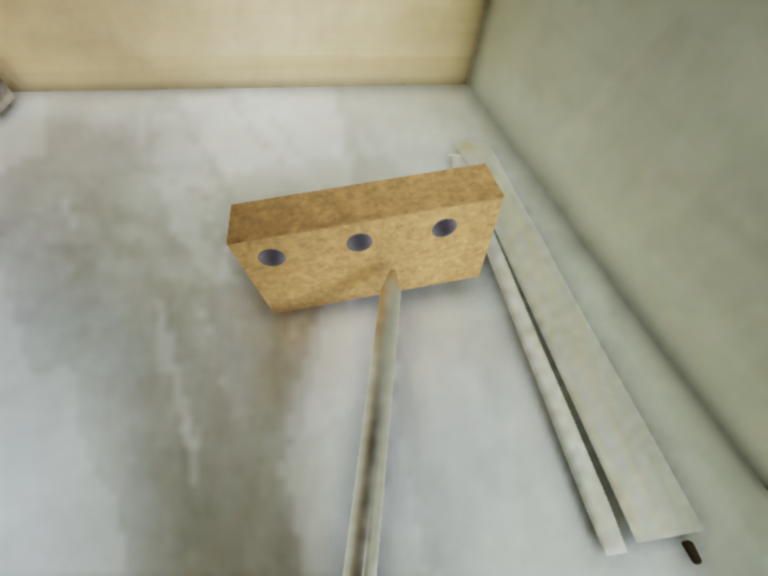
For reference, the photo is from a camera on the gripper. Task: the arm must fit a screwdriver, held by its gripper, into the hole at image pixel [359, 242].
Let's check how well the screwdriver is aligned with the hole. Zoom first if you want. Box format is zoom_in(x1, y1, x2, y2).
zoom_in(300, 190, 480, 370)
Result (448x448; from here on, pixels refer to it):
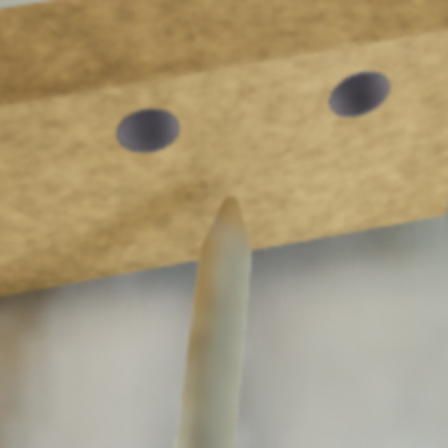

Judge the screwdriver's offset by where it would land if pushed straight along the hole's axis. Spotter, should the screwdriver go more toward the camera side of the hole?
Yes

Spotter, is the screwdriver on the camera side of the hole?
No

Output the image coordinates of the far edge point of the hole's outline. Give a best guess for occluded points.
(153, 150)

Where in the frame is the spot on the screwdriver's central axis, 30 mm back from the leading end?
(209, 417)

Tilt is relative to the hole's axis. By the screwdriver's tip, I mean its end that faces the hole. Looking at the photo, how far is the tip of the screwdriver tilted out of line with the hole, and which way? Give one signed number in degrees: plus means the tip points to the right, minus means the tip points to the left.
16°

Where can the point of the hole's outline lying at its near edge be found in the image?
(142, 111)

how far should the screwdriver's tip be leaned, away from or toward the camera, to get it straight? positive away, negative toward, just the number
-3°

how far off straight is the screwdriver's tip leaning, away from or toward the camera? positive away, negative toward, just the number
+3°

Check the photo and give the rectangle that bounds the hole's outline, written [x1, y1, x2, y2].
[119, 110, 177, 151]

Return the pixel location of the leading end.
(231, 201)

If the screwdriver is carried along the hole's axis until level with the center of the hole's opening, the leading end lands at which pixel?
(221, 162)

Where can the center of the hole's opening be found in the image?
(148, 131)

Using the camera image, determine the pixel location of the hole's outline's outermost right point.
(176, 125)

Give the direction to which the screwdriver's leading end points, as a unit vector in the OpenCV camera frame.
[0.10, -0.81, 0.58]
